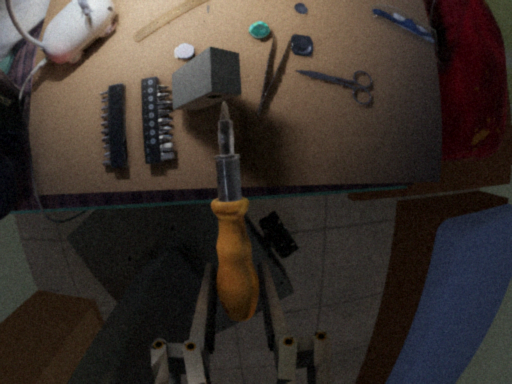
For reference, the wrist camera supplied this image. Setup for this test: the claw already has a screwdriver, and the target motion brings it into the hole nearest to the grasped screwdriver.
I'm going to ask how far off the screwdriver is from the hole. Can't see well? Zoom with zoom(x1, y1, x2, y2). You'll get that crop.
zoom(160, 80, 260, 180)
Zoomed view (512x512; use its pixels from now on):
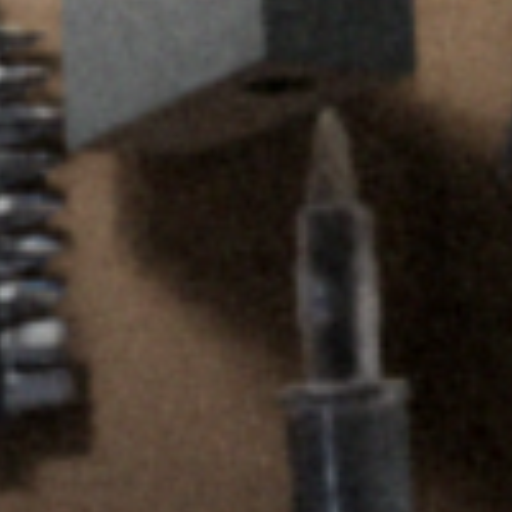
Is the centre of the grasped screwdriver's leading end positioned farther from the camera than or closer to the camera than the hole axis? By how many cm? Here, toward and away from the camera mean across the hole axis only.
Unclear from this view: somewhere between 2.20 cm closer and 0.70 cm closer. I'd look again from closer, or from another side.
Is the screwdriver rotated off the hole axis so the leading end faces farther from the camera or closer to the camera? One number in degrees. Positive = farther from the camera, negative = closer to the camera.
-1
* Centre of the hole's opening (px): (281, 86)
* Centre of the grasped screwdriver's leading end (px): (328, 109)
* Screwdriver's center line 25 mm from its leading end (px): (337, 287)
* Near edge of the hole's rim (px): (279, 77)
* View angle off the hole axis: 77°
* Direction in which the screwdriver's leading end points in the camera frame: [-0.05, -0.98, -0.20]
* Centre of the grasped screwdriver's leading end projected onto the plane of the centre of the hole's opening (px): (325, 57)
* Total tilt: 1°
